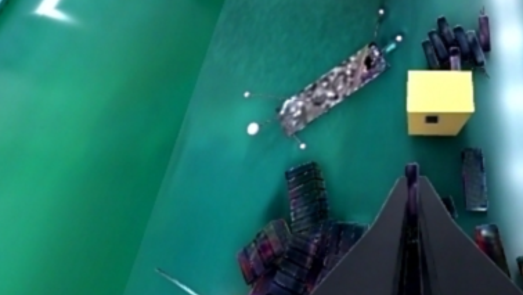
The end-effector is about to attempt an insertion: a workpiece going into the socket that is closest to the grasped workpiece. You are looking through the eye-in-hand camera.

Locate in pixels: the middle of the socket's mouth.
[431, 119]
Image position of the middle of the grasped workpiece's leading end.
[412, 163]
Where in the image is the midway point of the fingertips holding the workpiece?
[412, 189]
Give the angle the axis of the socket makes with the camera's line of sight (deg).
75.3°
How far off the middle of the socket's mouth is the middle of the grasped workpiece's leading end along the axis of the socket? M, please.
0.018 m
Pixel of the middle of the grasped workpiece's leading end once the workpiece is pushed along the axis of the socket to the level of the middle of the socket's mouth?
[412, 119]
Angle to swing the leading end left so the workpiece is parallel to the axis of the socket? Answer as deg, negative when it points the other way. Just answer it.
-1.1
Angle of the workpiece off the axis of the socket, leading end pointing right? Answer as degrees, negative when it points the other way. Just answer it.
-1.1
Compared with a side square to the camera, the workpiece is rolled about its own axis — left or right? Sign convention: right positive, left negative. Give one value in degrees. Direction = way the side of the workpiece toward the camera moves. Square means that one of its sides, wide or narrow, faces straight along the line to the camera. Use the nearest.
-0.9
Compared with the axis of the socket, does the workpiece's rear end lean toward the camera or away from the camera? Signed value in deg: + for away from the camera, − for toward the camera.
0.3
